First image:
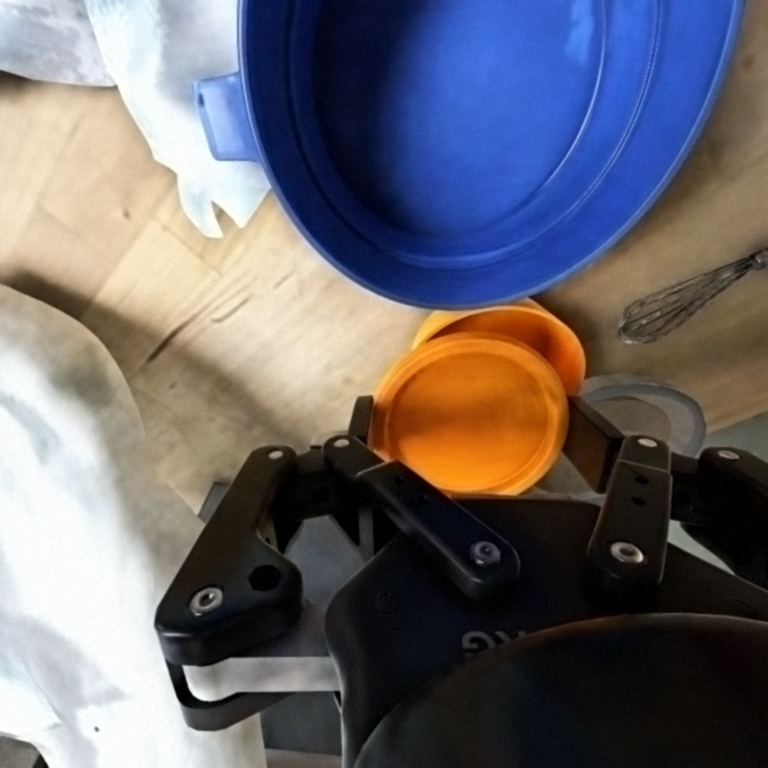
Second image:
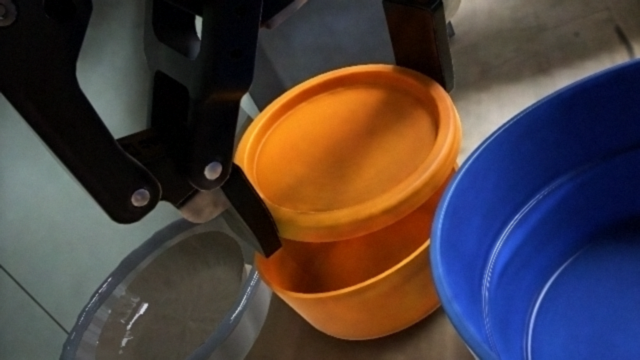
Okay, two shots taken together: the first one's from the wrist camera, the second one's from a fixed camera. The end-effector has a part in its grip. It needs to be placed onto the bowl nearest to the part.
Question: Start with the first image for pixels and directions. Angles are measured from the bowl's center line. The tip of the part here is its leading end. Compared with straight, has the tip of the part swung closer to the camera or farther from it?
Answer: farther
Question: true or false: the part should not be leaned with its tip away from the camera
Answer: true
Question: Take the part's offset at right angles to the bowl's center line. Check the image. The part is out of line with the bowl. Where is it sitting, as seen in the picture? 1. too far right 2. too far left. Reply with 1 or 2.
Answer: 2
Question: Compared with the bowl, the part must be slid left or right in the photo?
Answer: Right
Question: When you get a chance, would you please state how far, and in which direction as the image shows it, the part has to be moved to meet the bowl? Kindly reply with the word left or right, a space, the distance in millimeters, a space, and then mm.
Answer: right 13.3 mm
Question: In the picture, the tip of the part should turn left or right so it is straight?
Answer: right
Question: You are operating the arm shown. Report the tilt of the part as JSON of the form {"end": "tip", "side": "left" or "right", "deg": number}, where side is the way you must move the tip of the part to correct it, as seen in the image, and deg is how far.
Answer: {"end": "tip", "side": "right", "deg": 6}
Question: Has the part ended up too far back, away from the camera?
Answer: Yes
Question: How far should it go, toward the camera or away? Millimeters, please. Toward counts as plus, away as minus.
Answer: +4.2 mm
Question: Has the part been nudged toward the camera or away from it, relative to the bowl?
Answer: Away from it
